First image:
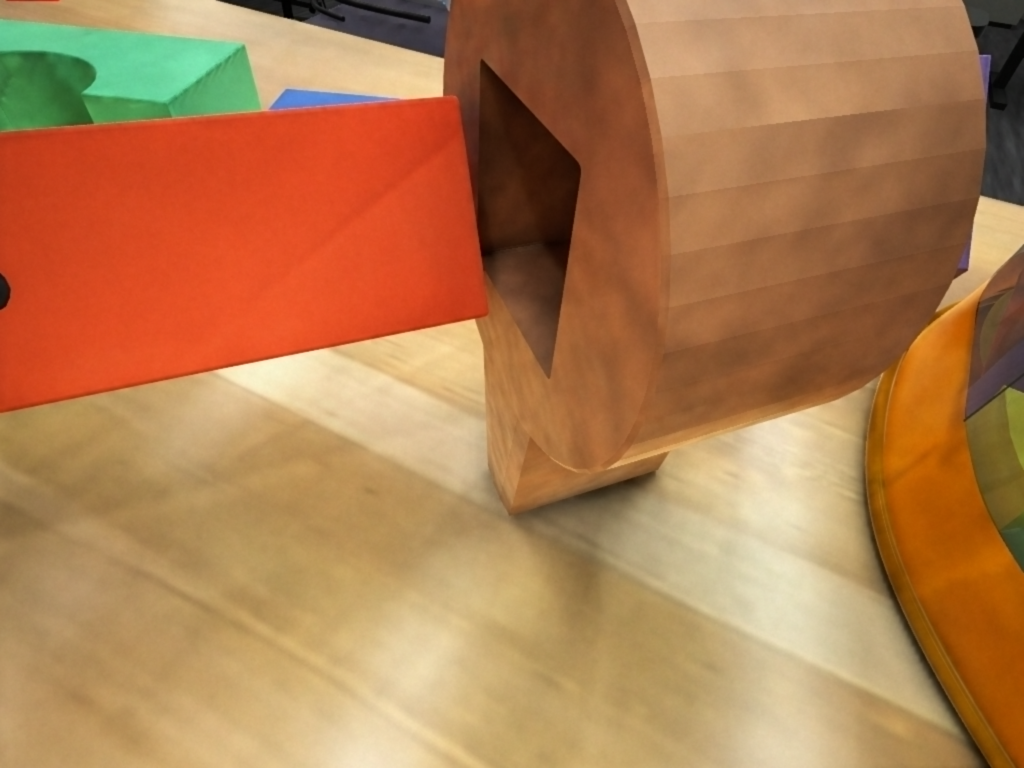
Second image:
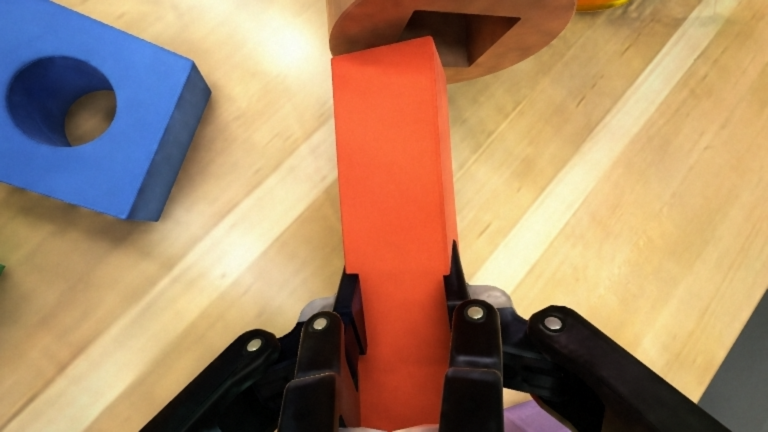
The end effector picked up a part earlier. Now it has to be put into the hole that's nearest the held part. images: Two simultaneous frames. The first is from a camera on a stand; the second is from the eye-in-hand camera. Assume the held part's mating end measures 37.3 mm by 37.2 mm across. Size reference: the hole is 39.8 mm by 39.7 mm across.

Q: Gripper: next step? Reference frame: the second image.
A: Turn the part 31 degrees clockwise, as seen from its tail end. Move the part 21 mm right. Then slide it straight in.
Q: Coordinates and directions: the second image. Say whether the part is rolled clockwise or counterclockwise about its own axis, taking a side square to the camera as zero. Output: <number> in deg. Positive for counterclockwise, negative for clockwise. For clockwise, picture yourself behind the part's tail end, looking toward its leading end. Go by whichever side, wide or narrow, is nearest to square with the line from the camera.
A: 13
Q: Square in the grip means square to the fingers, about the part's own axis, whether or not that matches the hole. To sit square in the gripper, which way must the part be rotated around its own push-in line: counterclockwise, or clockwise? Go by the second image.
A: It must be rotated clockwise, by 8 degrees.
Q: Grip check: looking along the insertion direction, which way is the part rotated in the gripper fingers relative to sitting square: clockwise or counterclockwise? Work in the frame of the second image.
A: Counterclockwise
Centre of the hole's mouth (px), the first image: (515, 222)
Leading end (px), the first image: (450, 213)
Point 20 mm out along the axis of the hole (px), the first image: (401, 240)
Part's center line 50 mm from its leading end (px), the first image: (177, 251)
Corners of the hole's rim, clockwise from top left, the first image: (480, 56), (583, 165), (549, 382), (476, 256)
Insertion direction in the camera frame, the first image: [0.93, -0.23, 0.29]
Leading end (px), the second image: (392, 66)
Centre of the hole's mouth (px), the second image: (446, 43)
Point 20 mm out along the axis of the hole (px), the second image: (450, 95)
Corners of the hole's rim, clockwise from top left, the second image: (414, 9), (523, 17), (468, 67), (383, 65)
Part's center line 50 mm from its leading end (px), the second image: (402, 194)
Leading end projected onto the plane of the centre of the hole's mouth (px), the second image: (391, 52)
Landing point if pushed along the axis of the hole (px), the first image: (478, 209)
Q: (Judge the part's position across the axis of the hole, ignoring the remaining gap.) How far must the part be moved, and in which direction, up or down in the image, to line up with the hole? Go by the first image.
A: 3 mm down
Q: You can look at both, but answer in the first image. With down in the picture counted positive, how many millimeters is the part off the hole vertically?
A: -3 mm
